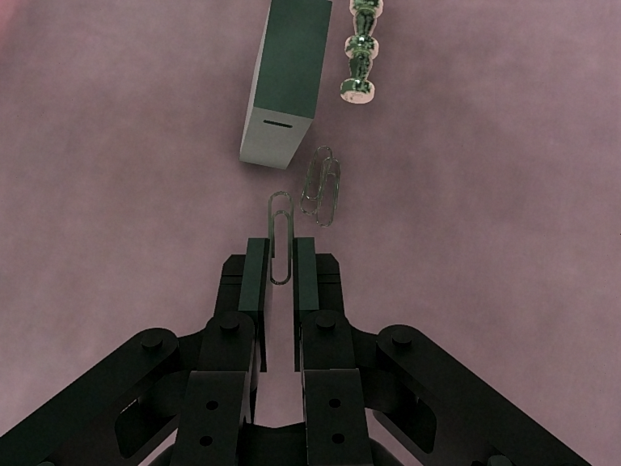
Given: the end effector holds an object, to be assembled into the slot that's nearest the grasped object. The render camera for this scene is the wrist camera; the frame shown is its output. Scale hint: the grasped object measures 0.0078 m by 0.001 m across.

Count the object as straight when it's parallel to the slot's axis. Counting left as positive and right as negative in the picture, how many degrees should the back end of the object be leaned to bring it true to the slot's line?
9°
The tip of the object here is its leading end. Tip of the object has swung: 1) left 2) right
1
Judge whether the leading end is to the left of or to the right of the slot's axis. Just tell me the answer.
Right
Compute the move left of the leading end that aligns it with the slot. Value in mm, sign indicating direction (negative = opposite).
4
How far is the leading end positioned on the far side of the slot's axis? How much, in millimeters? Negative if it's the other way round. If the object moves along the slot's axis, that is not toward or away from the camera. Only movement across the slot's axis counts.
-5
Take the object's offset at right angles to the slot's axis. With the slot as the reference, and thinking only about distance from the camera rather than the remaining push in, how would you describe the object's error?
Closer to the camera than the target
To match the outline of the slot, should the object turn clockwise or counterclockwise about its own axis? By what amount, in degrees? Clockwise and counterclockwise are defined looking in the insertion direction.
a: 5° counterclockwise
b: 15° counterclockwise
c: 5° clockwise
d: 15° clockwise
d
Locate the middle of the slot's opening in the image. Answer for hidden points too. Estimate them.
[277, 124]
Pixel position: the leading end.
[280, 191]
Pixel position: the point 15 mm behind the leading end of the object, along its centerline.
[281, 240]
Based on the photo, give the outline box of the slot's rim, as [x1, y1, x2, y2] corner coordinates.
[263, 120, 292, 127]
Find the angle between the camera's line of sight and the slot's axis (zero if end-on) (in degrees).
70°
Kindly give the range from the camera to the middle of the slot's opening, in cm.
21.1 cm
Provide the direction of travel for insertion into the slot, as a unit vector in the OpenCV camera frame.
[0.15, -0.97, 0.19]
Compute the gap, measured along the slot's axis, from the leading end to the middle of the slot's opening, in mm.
23 mm
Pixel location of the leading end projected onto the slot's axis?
[266, 192]
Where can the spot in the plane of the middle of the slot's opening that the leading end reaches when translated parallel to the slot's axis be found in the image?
[292, 121]
